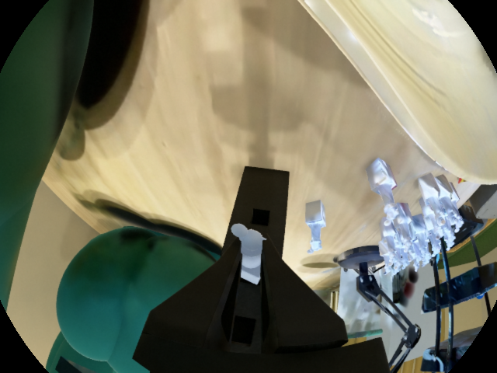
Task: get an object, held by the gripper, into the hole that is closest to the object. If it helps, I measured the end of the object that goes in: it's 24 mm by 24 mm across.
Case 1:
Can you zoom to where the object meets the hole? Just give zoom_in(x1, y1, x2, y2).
zoom_in(200, 220, 300, 320)
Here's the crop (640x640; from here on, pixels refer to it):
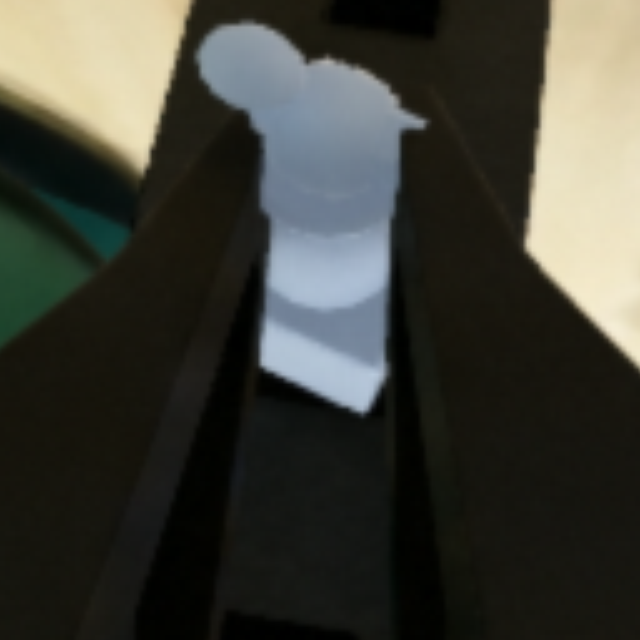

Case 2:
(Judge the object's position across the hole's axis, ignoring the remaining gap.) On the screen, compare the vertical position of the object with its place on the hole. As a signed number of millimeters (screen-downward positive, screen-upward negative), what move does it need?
+2.1 mm

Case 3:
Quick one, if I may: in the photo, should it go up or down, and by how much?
Down, 2.1 mm

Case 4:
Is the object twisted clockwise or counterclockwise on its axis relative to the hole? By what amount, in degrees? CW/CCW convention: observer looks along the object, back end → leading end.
16 deg clockwise

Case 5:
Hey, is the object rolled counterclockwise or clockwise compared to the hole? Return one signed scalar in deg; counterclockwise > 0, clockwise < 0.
-16

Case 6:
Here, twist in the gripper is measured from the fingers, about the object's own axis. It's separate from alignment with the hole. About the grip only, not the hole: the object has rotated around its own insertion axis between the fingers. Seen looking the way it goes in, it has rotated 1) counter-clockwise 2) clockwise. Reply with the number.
2

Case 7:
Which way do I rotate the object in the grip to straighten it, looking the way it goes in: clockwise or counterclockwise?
counterclockwise

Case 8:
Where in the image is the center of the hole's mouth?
[322, 319]

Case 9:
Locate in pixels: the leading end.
[323, 303]

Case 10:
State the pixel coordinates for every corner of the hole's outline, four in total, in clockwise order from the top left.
[251, 220], [427, 249], [399, 419], [213, 387]

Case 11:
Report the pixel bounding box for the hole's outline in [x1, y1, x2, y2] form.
[213, 220, 427, 419]

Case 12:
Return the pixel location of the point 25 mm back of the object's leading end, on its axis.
[325, 255]

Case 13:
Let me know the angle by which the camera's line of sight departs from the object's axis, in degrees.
13

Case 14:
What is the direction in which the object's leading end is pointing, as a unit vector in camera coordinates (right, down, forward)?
[0.00, 0.61, 0.79]

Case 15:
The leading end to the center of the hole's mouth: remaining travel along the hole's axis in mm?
Hard to tell from nearly end-on: roughly 0 to 11 mm. A look from the side would settle it.

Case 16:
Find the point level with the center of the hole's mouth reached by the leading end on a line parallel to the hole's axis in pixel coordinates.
[323, 304]

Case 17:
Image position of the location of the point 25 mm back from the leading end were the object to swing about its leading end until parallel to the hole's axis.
[321, 252]
